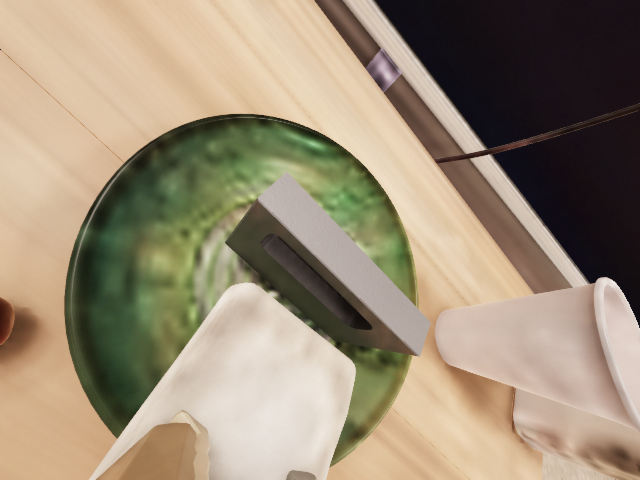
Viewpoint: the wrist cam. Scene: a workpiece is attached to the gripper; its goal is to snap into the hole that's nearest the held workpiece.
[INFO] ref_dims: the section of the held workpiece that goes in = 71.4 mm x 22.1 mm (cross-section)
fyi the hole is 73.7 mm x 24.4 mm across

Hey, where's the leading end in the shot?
(301, 325)
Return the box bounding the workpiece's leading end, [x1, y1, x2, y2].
[240, 279, 354, 361]
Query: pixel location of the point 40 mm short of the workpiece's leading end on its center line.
(250, 429)
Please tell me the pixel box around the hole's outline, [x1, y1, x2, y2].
[261, 233, 371, 330]
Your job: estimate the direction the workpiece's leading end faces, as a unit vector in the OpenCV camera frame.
[0.41, -0.72, 0.56]
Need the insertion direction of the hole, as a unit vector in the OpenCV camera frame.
[0.52, -0.68, 0.52]
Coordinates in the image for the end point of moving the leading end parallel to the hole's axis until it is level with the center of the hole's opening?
(326, 287)
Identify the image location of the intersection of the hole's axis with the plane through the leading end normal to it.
(292, 322)
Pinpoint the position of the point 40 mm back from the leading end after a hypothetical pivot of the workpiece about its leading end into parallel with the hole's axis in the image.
(239, 421)
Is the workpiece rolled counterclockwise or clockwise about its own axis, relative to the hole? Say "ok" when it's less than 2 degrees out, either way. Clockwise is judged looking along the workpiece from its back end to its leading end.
Clockwise
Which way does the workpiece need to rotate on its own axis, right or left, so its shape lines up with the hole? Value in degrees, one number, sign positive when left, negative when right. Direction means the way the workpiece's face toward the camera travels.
8
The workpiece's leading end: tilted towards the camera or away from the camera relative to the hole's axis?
Away
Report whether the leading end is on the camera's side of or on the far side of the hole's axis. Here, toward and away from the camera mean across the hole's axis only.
Camera's side
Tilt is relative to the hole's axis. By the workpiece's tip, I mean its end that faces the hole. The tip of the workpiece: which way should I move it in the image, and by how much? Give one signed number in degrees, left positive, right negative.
-6°
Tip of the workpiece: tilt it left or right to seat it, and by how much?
Right by 6°
